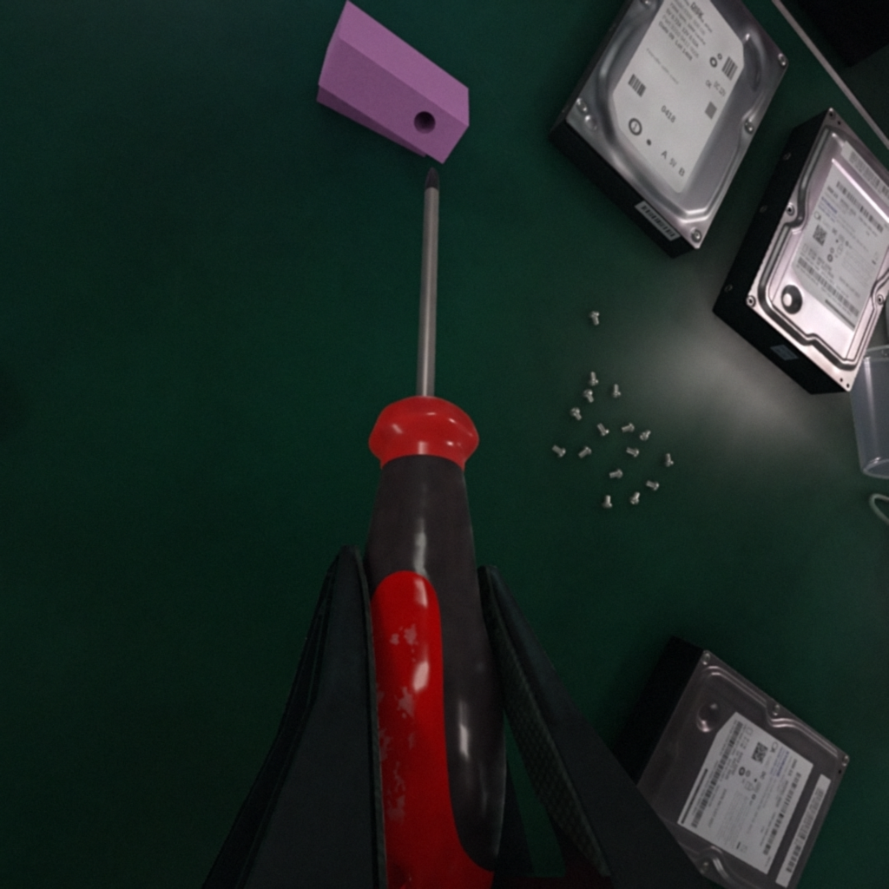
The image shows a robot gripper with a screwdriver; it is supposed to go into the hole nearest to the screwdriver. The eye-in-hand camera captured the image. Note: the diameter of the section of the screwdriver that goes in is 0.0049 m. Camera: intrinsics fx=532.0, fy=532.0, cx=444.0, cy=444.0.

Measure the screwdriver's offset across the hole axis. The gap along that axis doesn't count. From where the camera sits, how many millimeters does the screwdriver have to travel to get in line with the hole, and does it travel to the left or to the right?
4 mm, to the left
